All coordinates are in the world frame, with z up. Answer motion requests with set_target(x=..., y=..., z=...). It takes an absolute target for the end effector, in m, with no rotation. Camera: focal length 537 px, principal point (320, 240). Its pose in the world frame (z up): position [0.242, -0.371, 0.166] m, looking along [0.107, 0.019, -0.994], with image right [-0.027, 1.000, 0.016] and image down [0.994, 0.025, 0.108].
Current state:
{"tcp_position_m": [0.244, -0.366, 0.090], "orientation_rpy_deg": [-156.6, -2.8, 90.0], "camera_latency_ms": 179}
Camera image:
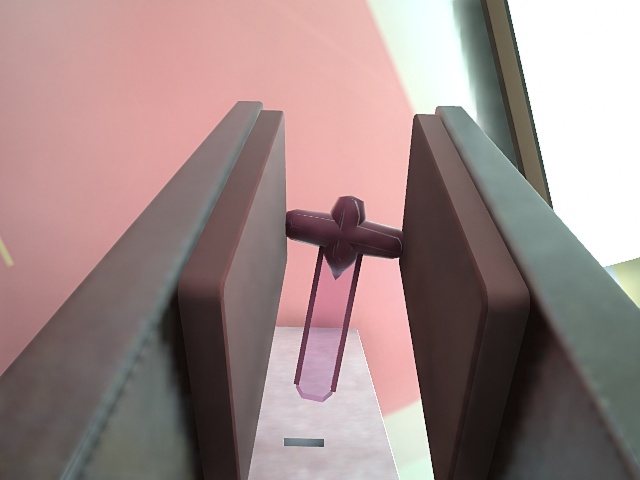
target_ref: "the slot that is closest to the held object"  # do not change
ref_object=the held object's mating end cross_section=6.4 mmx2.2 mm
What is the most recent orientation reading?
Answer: [-156.6, -2.8, 90.0]
